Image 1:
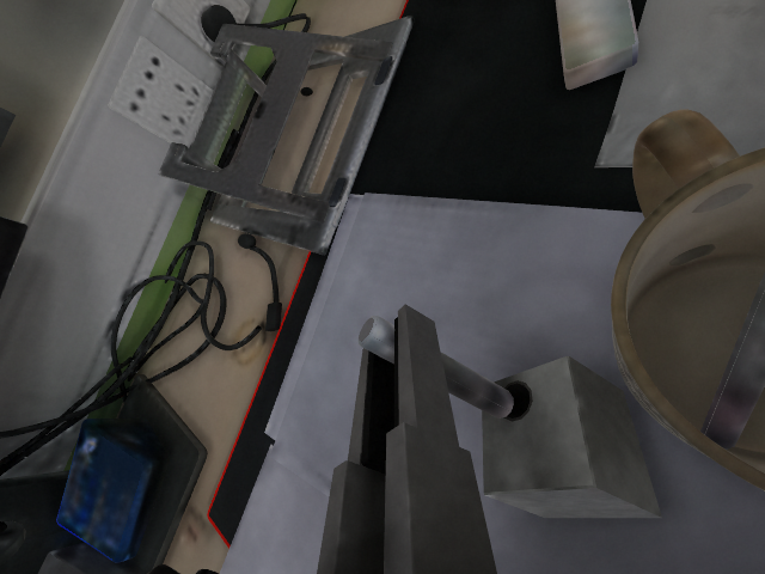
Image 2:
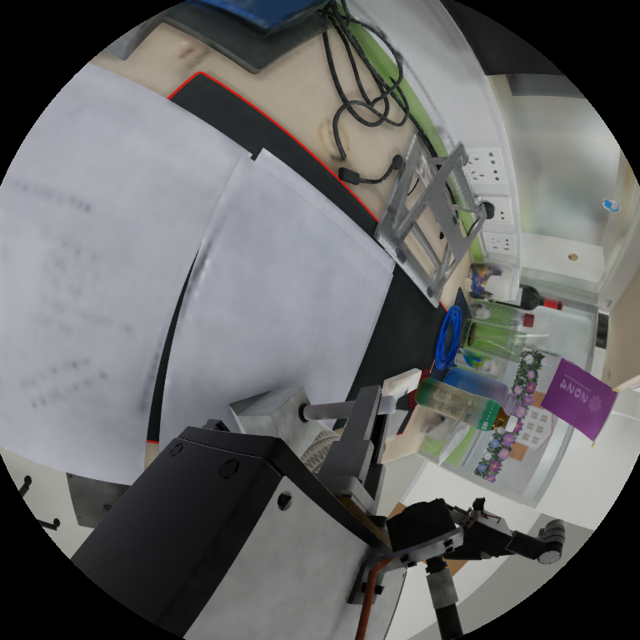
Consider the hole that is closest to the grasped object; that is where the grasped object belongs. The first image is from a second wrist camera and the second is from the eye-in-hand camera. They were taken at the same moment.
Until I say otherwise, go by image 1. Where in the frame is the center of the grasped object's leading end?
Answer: (503, 404)

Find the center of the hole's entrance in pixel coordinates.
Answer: (514, 400)

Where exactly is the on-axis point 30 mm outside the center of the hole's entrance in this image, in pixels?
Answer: (461, 371)

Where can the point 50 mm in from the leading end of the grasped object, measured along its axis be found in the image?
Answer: (406, 351)

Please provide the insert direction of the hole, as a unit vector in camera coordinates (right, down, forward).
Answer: [0.82, 0.47, 0.33]

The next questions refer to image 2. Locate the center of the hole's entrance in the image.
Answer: (304, 412)

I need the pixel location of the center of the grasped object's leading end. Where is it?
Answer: (307, 412)

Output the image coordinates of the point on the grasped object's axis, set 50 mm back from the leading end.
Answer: (368, 407)

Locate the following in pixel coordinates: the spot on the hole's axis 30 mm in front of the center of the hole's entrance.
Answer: (337, 410)

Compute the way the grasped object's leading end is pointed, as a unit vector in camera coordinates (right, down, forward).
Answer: [-0.84, 0.26, 0.47]

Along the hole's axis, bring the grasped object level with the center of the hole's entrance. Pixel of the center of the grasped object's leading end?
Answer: (301, 413)

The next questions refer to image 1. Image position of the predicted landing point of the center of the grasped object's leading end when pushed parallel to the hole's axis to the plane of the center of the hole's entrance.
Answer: (512, 409)

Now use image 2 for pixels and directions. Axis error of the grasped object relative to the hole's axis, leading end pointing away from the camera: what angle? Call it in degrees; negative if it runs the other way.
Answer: -1.2

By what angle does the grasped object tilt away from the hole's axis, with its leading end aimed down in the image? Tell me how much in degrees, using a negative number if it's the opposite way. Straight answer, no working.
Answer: -0.5

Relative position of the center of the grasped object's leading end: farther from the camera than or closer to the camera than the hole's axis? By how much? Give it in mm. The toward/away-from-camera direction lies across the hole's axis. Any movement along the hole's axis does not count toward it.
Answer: Closer, 3.8 mm

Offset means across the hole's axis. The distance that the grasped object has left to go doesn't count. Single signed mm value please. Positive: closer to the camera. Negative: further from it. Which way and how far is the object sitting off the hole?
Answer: 3.8
